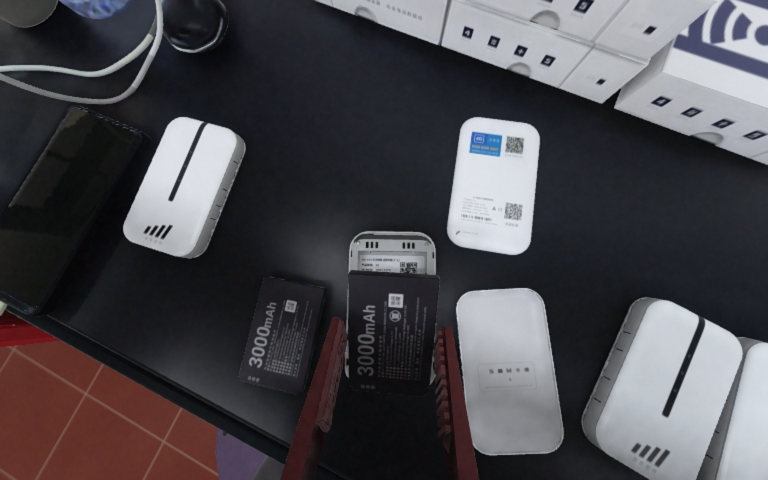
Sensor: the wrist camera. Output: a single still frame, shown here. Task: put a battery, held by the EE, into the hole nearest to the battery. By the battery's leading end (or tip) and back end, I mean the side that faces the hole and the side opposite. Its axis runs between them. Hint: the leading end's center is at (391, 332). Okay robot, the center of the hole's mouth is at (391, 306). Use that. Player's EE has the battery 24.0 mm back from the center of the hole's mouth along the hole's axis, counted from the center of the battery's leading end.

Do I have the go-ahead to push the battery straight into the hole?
No. Swing the battery's back end 22 deg toward the top of the picture, pivoting on its leading end. Move the battery 11.2 mm toward the top of the picture. Then push it straight in.
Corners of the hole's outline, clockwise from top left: (357, 250), (427, 251), (427, 367), (353, 364)
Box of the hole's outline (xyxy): [353, 250, 427, 367]
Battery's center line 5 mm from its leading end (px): (390, 337)
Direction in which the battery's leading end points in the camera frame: [0.07, -0.24, 0.97]
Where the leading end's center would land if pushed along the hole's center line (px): (391, 323)
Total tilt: 22 deg
